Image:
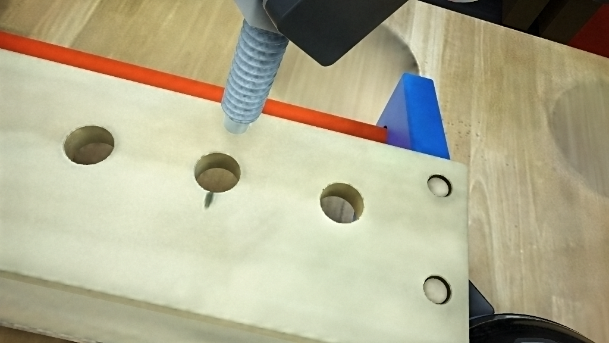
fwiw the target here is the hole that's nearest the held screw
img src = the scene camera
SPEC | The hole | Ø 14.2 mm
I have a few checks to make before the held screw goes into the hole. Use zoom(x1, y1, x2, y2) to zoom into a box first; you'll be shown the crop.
zoom(140, 0, 390, 250)
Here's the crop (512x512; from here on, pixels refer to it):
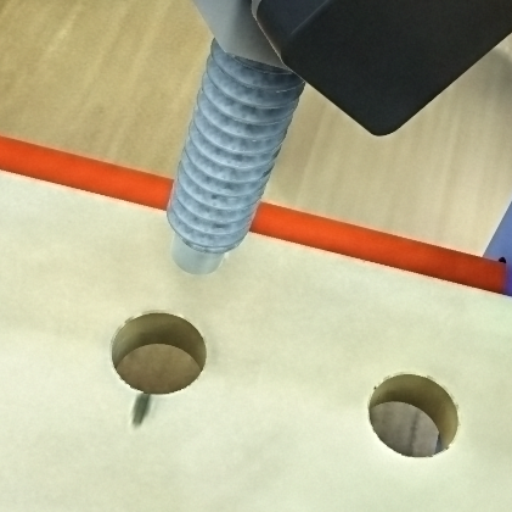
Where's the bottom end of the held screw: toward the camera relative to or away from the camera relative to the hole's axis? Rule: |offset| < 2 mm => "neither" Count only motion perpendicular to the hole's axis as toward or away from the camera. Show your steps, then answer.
Bottom at (195, 256), hole at (159, 351)
Gap along the axis ≈ 21.0 mm
Pushed straight in, it lands at (189, 333)
Its miss has a component of 19.7 px away from the camera
Scale that way ≈ 5.6 px/mm
Offset = 19.7 / 5.6 = 3.5 mm
Final answer: away
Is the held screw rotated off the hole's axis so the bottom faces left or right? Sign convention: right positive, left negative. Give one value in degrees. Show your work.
Bottom at (195, 256)
30 mm back along its center line: (249, 92)
If it were straight, that would be at (208, 99)
The difference has a component of 41.8 px right
At about 9.03 px/mm, that's 41.8 / 9.03 = 4.6 mm
Its upper end leans asin(4.6 / 30) = 9° that way, so its bottom points left
Final answer: -9
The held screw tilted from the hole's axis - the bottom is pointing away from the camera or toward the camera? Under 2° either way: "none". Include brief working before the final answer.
If it were straight, the held screw would be seen about 35° from end-on
It's seen about 40° from end-on
Its upper end leans 40 - 35 = 5° away from the camera, so its bottom points toward the camera
Final answer: toward
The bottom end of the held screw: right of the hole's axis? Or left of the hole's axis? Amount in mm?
right, 4.5 mm
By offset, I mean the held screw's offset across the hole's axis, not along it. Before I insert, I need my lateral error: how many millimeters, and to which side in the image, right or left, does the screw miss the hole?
4.5 mm, right
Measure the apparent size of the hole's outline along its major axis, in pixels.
95 px
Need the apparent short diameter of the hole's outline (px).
82 px
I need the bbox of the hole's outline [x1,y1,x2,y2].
[111, 311, 206, 393]
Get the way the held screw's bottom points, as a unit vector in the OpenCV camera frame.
[-0.32, 0.54, 0.78]
